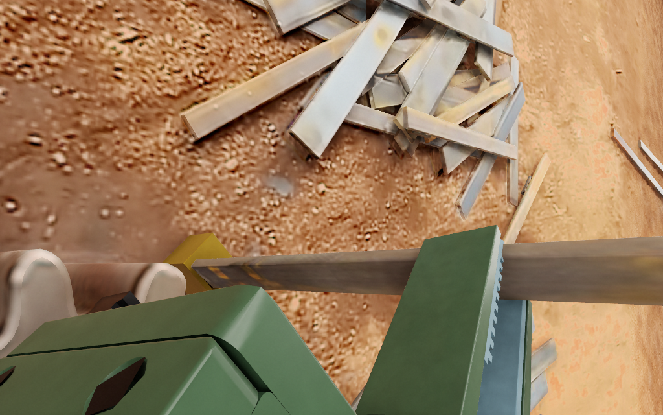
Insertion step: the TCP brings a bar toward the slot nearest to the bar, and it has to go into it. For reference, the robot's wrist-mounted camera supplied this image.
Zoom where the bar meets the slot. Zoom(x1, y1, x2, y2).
zoom(130, 180, 270, 320)
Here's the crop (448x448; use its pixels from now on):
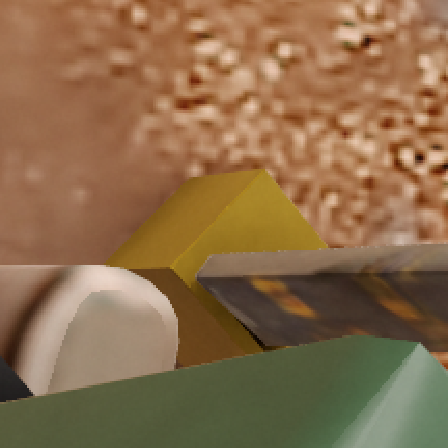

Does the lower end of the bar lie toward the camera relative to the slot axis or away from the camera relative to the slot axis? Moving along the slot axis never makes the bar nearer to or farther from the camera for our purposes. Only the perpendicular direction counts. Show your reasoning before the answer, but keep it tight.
Leading end at (242, 300), slot at (250, 308)
Gap along the axis ≈ 1.8 mm
Pushed straight in, it lands at (237, 300)
Its miss has a component of 13.9 px toward the camera
Scale that way ≈ 4.69 px/mm
Offset = 13.9 / 4.69 = 3.0 mm
So: Toward

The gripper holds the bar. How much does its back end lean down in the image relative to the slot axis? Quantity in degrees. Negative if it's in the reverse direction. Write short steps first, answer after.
Leading end at (242, 300)
50 mm back along its center line: (394, 299)
If it were straight, that would be at (400, 298)
The difference has a component of 0.8 px down in the image
At about 6.15 px/mm, that's 0.8 / 6.15 = 0.1 mm
Its back end leans asin(0.1 / 50) = 0° that way
So: 0

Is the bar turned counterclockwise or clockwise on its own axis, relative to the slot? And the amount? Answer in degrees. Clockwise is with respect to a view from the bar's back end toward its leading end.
Counterclockwise, 6 deg

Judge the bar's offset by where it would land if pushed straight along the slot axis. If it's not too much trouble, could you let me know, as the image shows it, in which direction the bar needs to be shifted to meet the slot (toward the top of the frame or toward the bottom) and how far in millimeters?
Toward the bottom of the frame, 1.6 mm

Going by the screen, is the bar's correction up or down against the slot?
The correction is down on the screen.

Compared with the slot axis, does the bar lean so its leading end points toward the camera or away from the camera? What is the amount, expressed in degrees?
Away, 1 deg

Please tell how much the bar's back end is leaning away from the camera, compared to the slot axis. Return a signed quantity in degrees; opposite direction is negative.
-1

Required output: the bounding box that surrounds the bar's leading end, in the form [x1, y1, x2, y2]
[193, 251, 288, 347]

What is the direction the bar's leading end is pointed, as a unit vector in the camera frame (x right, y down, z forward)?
[-0.70, 0.11, 0.70]

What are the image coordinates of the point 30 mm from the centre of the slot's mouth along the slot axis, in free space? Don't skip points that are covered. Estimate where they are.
(340, 308)

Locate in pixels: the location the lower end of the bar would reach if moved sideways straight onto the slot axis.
(255, 308)
